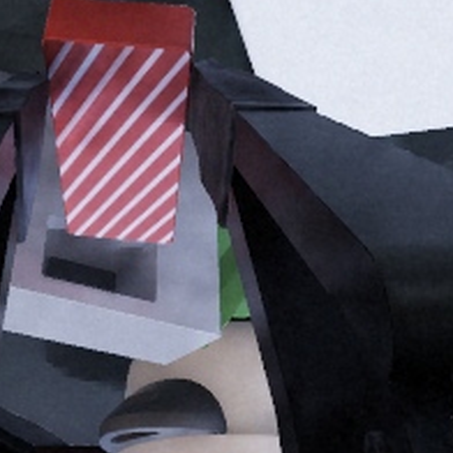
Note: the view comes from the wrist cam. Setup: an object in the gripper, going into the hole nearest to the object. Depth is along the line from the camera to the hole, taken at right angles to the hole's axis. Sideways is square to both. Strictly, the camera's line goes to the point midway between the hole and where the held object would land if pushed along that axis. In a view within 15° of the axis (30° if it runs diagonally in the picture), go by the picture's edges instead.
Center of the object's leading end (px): [121, 220]
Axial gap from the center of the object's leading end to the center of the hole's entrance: 10.4 mm
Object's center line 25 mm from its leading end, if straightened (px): [174, 178]
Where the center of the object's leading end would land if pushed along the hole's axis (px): [102, 236]
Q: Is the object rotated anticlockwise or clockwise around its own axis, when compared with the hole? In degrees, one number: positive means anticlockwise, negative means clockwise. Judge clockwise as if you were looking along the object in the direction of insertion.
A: -3
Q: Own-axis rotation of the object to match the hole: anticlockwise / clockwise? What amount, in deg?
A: Anticlockwise, 3°
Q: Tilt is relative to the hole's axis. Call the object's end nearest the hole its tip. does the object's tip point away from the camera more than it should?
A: yes
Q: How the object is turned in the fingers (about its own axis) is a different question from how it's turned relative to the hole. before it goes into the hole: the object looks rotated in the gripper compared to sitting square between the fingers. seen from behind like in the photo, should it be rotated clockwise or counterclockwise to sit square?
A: counterclockwise
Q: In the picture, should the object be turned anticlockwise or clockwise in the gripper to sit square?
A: anticlockwise
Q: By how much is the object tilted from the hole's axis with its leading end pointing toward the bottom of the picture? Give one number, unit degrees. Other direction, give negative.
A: 19
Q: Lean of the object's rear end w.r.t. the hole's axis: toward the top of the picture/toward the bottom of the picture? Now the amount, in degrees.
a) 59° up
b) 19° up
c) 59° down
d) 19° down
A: b
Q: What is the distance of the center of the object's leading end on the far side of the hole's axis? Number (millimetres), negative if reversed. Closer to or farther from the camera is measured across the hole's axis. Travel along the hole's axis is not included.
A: 3.9
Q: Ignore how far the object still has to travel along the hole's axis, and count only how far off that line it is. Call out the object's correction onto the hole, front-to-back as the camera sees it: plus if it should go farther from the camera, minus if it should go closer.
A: -3.9 mm
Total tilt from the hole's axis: 28°
